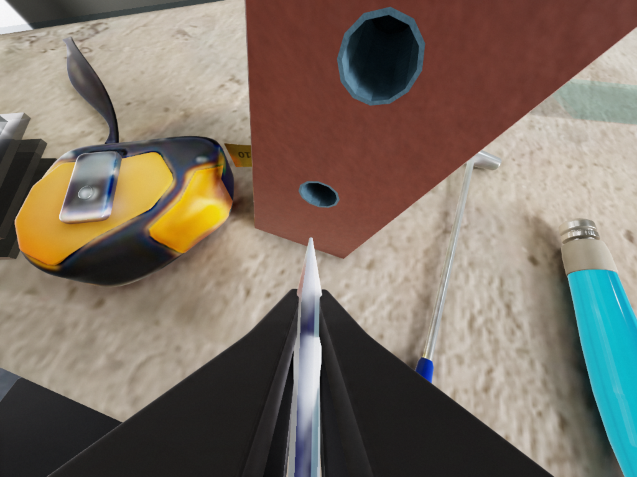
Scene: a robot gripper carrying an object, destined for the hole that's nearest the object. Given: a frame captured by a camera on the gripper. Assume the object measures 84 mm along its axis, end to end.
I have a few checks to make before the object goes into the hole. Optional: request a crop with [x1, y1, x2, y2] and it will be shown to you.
[160, 150, 400, 390]
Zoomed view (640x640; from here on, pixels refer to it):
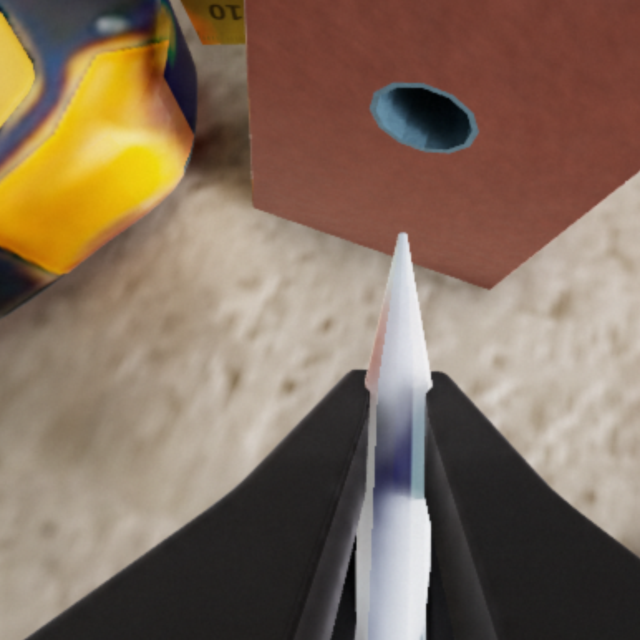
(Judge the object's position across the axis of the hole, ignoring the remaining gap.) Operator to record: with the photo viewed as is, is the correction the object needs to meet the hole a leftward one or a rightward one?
Leftward
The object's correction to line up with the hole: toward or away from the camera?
Toward
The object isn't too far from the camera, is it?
Yes, it is.
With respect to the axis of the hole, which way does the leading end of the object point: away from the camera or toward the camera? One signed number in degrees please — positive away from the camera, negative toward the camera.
-5
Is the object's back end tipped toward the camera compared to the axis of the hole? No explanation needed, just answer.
No
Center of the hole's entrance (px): x=423, y=120
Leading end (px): x=402, y=234
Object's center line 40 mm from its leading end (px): x=391, y=616
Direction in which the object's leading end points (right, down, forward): [0.02, -0.95, 0.31]
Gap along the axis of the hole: 15 mm
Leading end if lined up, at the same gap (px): x=389, y=224
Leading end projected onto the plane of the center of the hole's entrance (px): x=434, y=130
